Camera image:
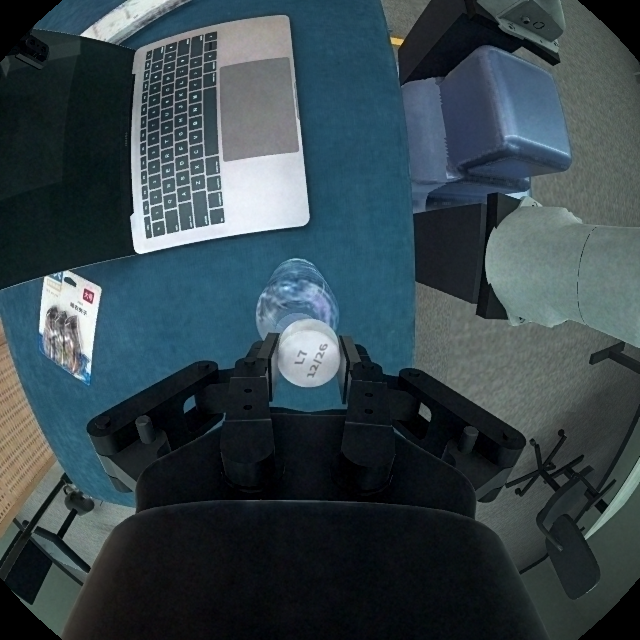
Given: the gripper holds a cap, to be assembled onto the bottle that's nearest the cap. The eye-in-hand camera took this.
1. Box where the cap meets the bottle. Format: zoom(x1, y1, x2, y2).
zoom(260, 270, 390, 400)
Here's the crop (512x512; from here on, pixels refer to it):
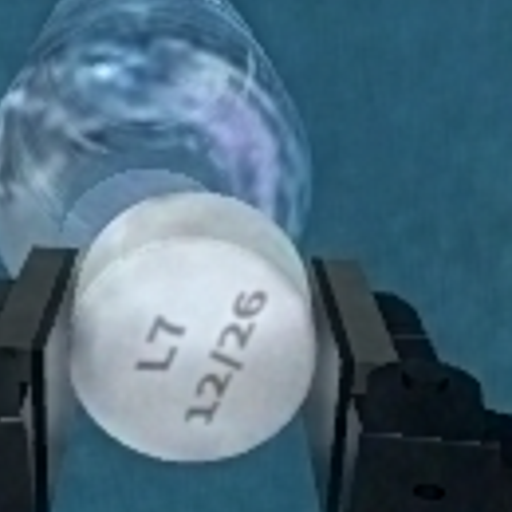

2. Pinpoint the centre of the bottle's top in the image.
[149, 258]

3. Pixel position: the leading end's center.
[192, 300]

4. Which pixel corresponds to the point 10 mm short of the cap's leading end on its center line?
[192, 331]

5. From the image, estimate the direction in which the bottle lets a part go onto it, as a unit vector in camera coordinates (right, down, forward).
[-0.09, -0.28, 0.96]

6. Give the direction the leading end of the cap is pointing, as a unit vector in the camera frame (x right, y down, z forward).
[-0.03, -0.31, 0.95]

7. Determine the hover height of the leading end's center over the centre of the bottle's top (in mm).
5.0

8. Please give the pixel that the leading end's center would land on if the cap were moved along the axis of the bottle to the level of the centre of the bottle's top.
[190, 288]

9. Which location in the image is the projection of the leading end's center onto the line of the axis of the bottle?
[149, 270]

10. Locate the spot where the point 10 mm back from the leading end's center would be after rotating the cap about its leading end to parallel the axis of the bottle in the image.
[197, 328]

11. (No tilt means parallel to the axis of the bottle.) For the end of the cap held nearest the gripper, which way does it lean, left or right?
left

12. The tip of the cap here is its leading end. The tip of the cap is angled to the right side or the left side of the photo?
It is angled to the right side.

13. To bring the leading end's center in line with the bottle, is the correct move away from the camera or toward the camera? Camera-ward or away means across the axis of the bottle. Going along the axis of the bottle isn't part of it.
toward

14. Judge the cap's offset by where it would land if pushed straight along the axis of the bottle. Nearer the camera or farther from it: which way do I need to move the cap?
Nearer the camera.

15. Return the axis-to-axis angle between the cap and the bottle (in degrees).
4
